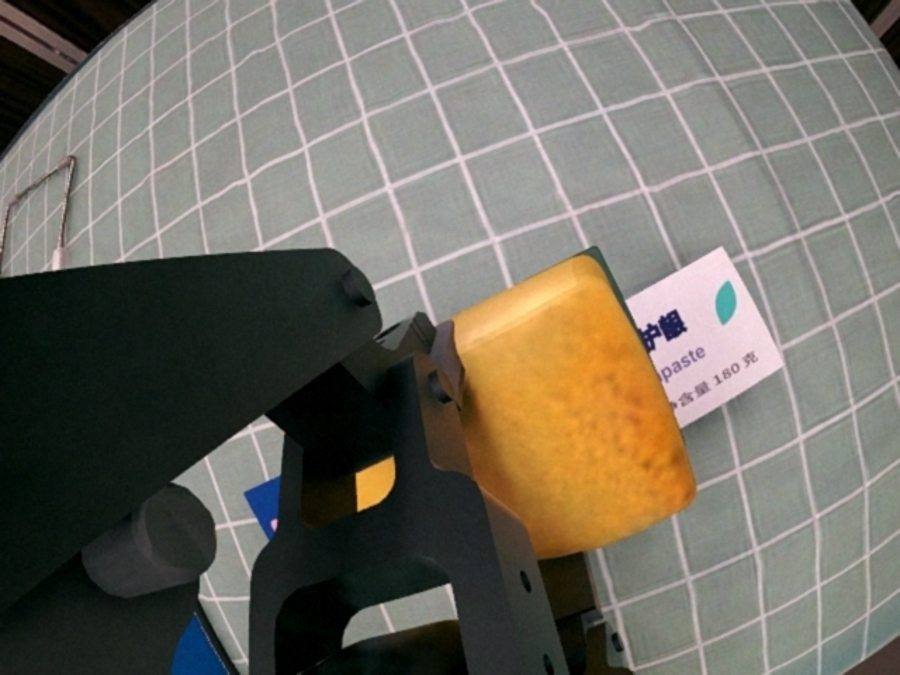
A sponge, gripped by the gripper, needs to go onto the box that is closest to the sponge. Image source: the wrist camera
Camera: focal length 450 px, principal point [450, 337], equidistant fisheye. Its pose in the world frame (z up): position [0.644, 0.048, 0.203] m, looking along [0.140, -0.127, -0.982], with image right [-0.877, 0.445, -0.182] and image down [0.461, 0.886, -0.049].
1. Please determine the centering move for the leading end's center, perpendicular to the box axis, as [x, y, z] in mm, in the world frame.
[6.6, 12.8, 0.0]
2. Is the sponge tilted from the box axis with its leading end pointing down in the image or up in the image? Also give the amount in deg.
up, 27°
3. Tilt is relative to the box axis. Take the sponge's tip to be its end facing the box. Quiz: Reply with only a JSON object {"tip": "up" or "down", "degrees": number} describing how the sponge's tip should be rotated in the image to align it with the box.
{"tip": "down", "degrees": 27}
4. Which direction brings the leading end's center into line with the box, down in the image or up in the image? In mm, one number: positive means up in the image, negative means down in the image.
-14.4
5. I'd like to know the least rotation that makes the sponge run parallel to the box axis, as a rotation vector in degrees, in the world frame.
[22, -17, 0]
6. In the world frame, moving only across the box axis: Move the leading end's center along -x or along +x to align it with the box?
+x
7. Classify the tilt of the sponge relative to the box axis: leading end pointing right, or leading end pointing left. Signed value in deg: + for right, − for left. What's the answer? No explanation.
5
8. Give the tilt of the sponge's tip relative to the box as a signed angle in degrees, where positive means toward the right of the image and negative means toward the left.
+5°
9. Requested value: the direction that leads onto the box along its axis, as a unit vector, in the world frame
[0.00, 0.00, -1.00]
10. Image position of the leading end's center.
[493, 416]
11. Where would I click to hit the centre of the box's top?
[499, 446]
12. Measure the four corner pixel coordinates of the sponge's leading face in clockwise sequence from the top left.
[317, 387], [595, 241], [685, 440], [424, 523]
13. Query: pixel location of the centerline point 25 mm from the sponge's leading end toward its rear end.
[476, 471]
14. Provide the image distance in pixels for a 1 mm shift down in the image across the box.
2.7
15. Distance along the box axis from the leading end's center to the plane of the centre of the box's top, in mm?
Can't tell exactly from nearly end-on: roughly 17 to 34 mm. A side view would help.
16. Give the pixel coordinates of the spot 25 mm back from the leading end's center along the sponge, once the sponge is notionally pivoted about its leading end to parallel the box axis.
[484, 429]
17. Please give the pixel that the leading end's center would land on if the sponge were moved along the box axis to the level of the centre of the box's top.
[499, 407]
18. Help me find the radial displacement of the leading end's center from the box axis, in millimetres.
14.4 mm
